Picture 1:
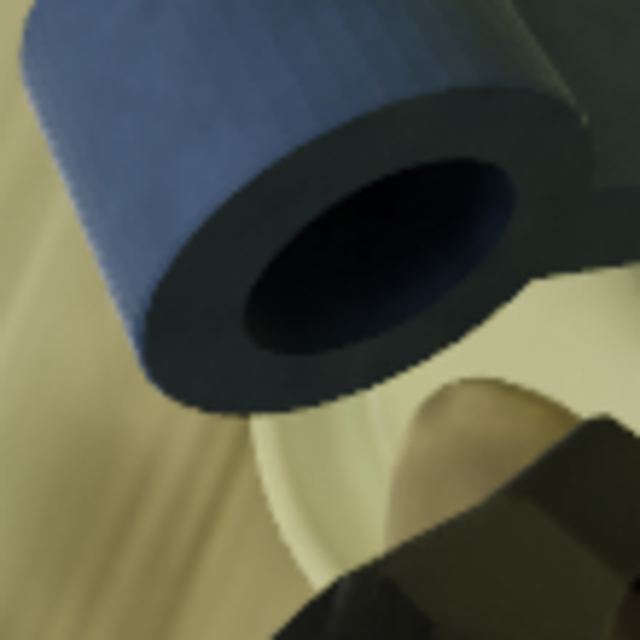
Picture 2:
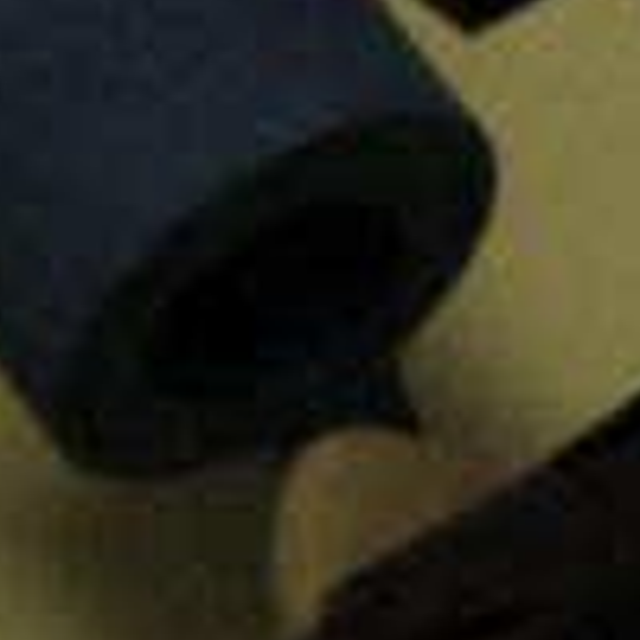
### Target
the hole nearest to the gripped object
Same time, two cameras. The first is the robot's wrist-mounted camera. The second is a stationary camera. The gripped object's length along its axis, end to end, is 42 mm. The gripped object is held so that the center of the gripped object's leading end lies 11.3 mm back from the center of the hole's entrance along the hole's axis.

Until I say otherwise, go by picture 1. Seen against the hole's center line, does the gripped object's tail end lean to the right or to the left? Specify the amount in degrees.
2° left
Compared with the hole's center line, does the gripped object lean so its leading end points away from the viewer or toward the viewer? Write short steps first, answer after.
Leading end at x=442, y=390
10 mm back along its center line: x=495, y=495
If it were straight, that would be at x=496, y=490
The difference has a component of 3.8 px away from the viewer
At about 4.97 px/mm, that's 3.8 / 4.97 = 0.8 mm
Its tail end leans asin(0.8 / 10) = 5° that way, so its leading end points toward the viewer
Answer: Toward
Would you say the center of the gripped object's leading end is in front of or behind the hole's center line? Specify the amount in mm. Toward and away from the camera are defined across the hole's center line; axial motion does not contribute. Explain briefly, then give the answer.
Picture 1: leading end at x=442, y=390, hole at x=383, y=257
Picture 2: leading end at x=321, y=442, hole at x=278, y=299
Let g be the gap along the axis, d the offset away from picture 1's camera, and s the offset to the right in picture 1
s ≈ -0.9 mm
In picture 1 it looks 11.9 mm out along the axis: 0.86 g + 0.51 d = 11.9
In picture 2 it looks -4.1 mm across the axis (right is positive): -0.8 d + 0.6 s = -4.1
Solving: g = 11.2 mm, d = 4.4 mm
Answer: 4.4 mm behind
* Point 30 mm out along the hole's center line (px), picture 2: x=488, y=575
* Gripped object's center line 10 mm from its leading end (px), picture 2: x=383, y=541
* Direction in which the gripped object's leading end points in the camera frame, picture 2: [-0.52, -0.76, 0.40]
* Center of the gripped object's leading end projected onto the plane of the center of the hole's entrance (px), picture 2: x=243, y=340
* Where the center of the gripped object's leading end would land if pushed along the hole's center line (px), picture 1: x=387, y=286
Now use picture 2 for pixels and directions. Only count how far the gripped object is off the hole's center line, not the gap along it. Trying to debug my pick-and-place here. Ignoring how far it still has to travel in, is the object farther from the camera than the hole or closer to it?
Farther
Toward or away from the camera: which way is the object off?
Away from the camera
